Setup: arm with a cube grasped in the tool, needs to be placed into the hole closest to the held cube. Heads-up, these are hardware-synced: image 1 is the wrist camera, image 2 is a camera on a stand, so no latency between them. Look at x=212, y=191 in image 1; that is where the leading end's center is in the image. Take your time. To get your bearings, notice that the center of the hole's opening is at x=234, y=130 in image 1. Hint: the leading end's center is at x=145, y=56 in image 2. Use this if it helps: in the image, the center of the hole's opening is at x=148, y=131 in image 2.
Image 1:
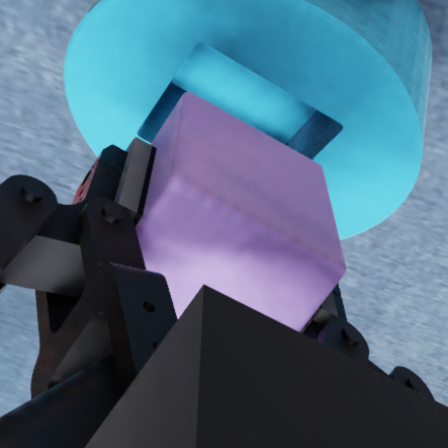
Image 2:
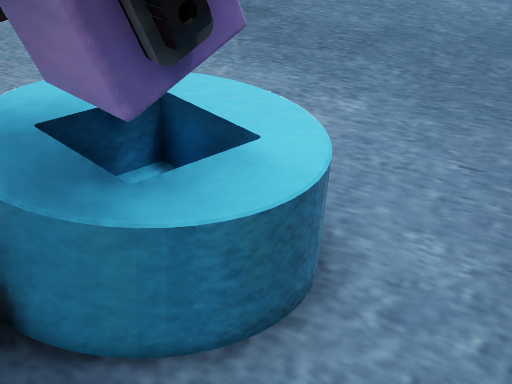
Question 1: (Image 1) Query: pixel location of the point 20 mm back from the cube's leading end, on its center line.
x=210, y=229
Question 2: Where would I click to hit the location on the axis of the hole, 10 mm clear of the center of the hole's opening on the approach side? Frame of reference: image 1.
x=225, y=152
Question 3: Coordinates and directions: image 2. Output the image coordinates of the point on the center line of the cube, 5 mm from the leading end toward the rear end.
x=139, y=43
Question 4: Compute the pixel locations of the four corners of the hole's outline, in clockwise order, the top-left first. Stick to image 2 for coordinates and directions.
x=31, y=124, x=162, y=89, x=263, y=137, x=130, y=184
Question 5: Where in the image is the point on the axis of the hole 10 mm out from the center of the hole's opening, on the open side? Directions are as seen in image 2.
x=148, y=104
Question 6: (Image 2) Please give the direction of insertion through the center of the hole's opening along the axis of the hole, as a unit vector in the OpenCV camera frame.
[-0.07, 0.88, 0.47]
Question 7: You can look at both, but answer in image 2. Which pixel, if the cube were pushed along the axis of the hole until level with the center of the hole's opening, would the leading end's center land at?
x=145, y=131
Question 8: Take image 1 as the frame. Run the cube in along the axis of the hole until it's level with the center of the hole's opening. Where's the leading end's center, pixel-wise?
x=236, y=129
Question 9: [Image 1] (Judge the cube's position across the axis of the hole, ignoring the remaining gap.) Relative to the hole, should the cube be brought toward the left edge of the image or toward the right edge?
It should be brought toward the left edge.
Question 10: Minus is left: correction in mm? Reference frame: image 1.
-0.6 mm
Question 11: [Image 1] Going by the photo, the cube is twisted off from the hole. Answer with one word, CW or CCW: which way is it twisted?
CW
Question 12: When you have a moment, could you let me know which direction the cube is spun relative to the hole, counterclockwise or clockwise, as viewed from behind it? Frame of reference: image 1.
Clockwise
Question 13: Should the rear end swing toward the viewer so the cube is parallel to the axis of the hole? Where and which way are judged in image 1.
No
